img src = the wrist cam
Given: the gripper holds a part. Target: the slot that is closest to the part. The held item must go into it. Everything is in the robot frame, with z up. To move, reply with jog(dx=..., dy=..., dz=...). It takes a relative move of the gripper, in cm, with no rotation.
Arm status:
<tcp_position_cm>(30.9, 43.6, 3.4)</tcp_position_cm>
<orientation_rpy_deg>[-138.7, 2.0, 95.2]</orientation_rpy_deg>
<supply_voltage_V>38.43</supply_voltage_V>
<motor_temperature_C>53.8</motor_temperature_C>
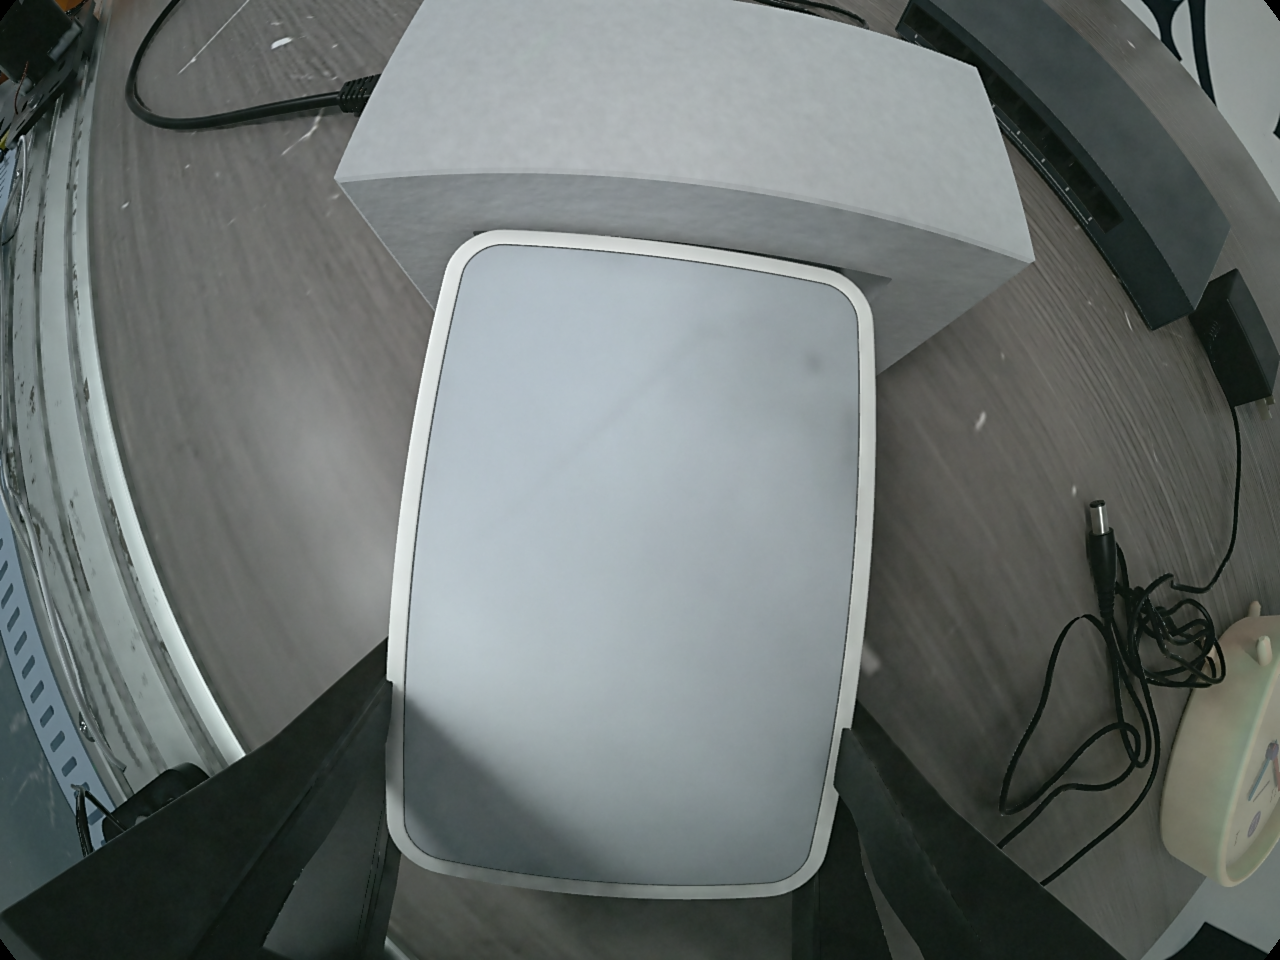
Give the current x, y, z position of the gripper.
(30.9, 43.6, 3.4)
